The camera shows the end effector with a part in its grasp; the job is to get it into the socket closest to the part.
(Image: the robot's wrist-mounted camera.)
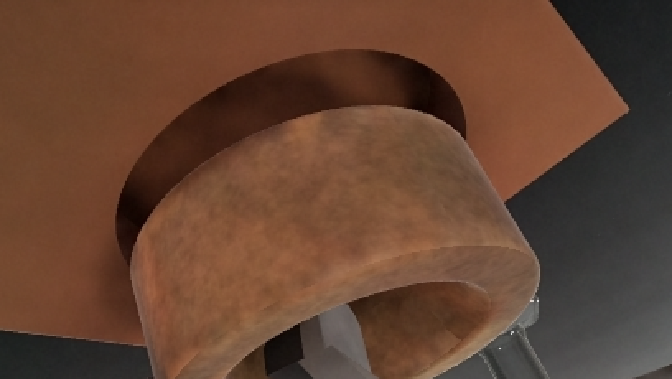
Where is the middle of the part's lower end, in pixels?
[305, 238]

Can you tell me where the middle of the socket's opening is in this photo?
[297, 206]

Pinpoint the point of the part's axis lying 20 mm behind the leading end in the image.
[335, 314]

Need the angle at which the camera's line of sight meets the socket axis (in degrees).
54

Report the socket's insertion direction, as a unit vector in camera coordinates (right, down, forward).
[-0.30, -0.82, 0.48]

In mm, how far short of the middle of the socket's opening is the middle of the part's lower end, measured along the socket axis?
5.6 mm

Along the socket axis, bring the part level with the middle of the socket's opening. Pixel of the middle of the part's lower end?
[297, 219]

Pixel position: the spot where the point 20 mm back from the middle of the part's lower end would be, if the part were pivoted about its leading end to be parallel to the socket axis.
[336, 313]

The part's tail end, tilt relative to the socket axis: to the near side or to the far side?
far side

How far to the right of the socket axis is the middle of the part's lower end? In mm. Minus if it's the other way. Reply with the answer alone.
-1.2

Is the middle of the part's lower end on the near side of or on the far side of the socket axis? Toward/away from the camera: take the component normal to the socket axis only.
far side

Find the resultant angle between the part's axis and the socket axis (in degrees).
2
